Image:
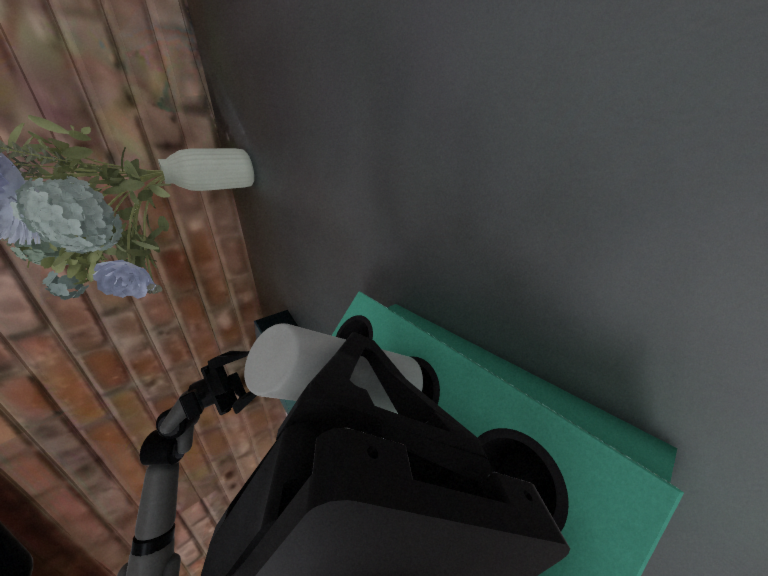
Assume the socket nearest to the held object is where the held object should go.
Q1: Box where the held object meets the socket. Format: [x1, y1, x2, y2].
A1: [220, 240, 480, 500]
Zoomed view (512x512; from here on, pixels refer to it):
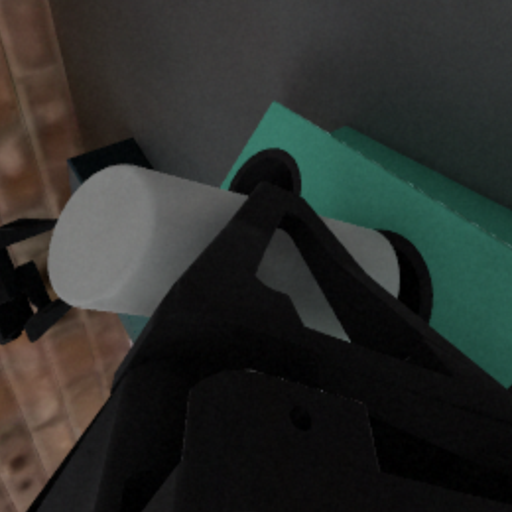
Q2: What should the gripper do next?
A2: Tilt the held object's tail end 4° toward the top of the picture and 15° to the near side, pivoting on its leading end. Move the held object 3.0 mm toward the bottom of the picture and 0.6 mm to the near side. Then guide it straight in.
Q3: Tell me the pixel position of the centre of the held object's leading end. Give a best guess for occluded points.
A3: (363, 284)
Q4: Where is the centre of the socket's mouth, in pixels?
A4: (371, 296)
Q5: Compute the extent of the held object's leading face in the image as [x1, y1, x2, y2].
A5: [331, 230, 401, 343]
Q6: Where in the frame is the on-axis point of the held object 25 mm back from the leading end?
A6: (299, 271)
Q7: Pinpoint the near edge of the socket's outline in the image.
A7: (419, 311)
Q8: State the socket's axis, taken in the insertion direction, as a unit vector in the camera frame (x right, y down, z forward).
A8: [0.60, 0.41, 0.68]
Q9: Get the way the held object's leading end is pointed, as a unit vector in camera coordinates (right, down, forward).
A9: [0.80, 0.33, 0.51]
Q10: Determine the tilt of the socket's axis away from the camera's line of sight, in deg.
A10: 34
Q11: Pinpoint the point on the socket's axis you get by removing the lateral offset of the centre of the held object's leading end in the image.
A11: (363, 294)
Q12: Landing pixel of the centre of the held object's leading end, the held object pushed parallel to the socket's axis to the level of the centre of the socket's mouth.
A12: (372, 286)
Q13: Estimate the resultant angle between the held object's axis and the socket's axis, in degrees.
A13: 16
